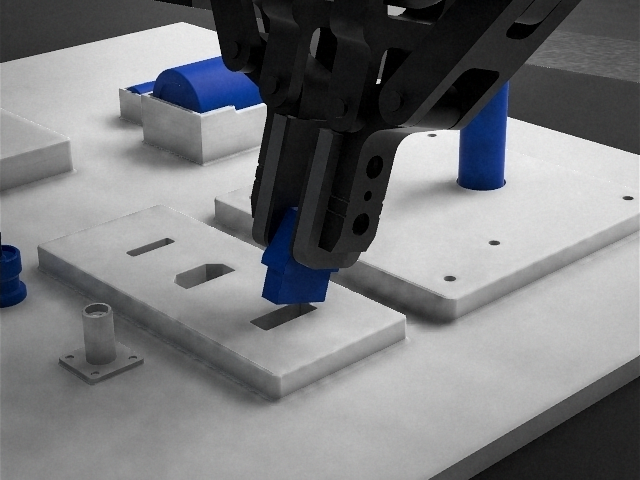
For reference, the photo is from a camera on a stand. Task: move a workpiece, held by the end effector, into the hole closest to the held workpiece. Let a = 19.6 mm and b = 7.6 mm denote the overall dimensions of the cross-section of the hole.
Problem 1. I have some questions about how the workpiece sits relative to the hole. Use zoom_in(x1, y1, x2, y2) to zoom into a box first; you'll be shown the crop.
zoom_in(210, 210, 380, 380)
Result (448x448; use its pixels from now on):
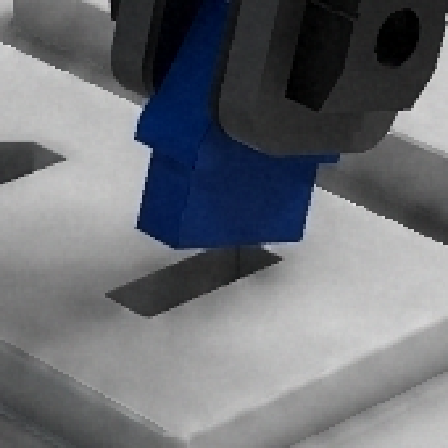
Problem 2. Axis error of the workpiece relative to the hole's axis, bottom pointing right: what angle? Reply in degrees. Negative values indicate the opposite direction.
-13
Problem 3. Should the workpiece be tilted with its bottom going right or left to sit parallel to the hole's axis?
Right
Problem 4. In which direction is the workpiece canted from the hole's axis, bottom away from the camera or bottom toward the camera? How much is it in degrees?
Toward, 10 deg
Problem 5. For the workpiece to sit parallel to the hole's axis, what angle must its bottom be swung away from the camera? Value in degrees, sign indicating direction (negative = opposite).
+10
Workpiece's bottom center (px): (219, 235)
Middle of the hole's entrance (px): (194, 275)
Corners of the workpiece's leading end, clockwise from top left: (134, 228), (260, 220), (302, 241), (176, 249)
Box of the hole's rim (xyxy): [101, 235, 285, 317]
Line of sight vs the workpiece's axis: 74 deg
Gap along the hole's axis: 5 mm
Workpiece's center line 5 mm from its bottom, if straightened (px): (218, 192)
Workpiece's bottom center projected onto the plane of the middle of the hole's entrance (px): (220, 273)
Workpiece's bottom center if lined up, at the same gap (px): (193, 237)
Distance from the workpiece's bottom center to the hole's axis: 3 mm
